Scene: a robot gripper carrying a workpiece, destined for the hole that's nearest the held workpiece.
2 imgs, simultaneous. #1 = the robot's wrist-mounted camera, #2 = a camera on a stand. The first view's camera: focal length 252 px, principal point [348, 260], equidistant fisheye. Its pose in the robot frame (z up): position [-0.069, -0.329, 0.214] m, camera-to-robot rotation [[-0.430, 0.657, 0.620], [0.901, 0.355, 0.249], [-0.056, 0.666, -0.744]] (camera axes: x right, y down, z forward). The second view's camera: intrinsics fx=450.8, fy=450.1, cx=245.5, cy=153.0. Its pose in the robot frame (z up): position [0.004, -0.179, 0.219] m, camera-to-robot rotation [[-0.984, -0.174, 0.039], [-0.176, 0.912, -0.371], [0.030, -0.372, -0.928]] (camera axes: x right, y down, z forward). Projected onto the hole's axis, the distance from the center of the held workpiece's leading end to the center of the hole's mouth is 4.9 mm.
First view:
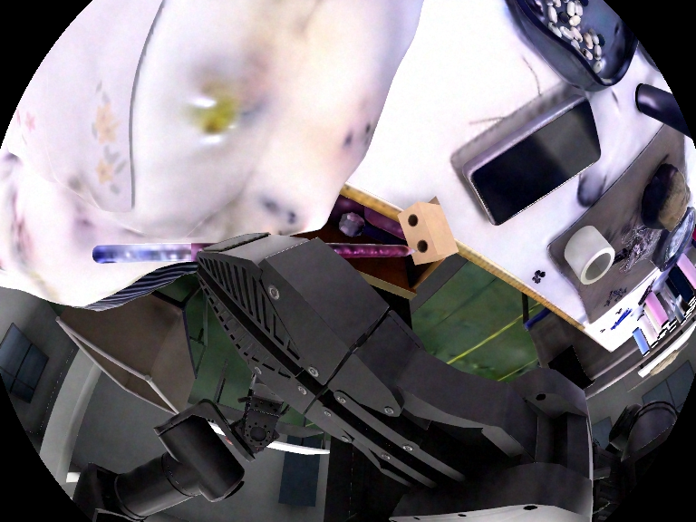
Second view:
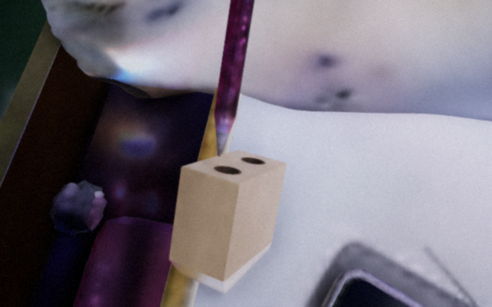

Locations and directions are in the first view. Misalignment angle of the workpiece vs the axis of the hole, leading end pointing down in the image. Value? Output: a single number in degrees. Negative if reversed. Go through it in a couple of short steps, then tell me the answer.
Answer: Leading end at [417, 250]
50 mm back along its center line: [366, 250]
If it were straight, that would be at [371, 256]
The difference has a component of 5.8 px up in the image
At about 1.59 px/mm, that's 5.8 / 1.59 = 3.6 mm
Its back end leans asin(3.6 / 50) = 4° that way, so its leading end points down in the image
=> 4
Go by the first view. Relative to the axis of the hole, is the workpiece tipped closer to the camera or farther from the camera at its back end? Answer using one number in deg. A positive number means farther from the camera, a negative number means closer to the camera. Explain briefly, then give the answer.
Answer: If it were straight, the workpiece would be seen about 35° from end-on
It's seen about 39° from end-on
Its back end leans 39 - 35 = 4° farther from the camera, so its leading end points closer to the camera
=> 4
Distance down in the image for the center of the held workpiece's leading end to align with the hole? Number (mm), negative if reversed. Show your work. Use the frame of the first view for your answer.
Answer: Leading end at [417, 250], hole at [422, 246]
Gap along the axis ≈ 4.9 mm
Pushed straight in, it lands at [420, 250]
Its miss has a component of 4.0 px down in the image
Scale that way ≈ 1.28 px/mm
Offset = 4.0 / 1.28 = 3.1 mm
=> -3.1
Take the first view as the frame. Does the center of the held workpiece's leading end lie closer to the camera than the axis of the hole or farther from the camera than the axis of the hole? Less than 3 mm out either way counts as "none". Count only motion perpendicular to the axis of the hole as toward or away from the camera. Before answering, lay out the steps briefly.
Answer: The first view: leading end at [417, 250], hole at [422, 246]
The second view: leading end at [219, 156], hole at [227, 170]
Let g be the gap along the axis, d the offset away from the first view's camera, and s the offset downward in the first view
s ≈ 3.1 mm
In the first view it looks 4.6 mm out along the axis: 0.55 g + 0.83 d - 0.01 s = 4.6
In the second view it looks 4.5 mm out along the axis: 0.96 g + 0.18 d - 0.2 s = 4.5
Solving: g = 4.9 mm, d = 2.3 mm
=> none
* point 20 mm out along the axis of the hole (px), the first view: [407, 247]
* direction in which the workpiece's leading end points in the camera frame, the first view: [0.82, -0.02, 0.57]
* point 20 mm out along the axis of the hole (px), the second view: [236, 117]
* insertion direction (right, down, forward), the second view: [-0.16, 0.96, 0.23]
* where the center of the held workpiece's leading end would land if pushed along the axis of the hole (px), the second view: [217, 169]
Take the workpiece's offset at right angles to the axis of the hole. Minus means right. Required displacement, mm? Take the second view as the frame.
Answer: -3.9 mm
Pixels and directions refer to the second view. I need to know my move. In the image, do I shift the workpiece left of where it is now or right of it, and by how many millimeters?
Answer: Right of it, 3.9 mm
